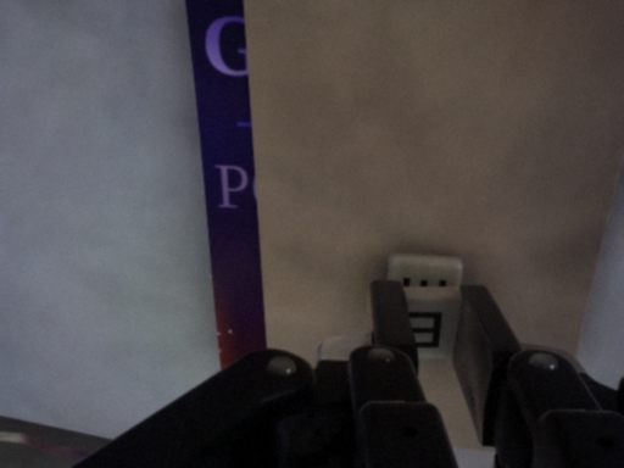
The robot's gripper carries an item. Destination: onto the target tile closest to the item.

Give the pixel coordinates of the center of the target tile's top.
(423, 292)

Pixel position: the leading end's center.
(421, 317)

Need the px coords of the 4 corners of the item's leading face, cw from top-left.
(385, 285), (463, 286), (456, 346), (382, 346)

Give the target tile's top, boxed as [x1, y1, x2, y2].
[385, 259, 463, 324]

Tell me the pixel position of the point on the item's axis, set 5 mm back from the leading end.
(424, 329)

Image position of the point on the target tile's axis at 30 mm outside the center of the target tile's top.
(419, 367)

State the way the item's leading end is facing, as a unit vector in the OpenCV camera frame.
[0.02, -0.52, 0.86]

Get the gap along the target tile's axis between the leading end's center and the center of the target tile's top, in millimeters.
11.4 mm

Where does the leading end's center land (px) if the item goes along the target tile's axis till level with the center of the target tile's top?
(423, 291)

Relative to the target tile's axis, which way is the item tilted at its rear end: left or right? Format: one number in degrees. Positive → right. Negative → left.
+8

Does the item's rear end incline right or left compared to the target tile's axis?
Right

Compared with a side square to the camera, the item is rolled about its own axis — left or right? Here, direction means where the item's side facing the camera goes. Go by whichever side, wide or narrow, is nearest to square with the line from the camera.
Right

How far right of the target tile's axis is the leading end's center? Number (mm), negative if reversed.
-0.1

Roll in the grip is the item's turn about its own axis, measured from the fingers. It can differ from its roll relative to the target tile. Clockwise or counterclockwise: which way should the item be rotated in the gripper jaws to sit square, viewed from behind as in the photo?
Clockwise

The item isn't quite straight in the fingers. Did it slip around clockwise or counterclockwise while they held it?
It slipped around counterclockwise, 3 degrees.

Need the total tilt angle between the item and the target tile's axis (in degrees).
8°
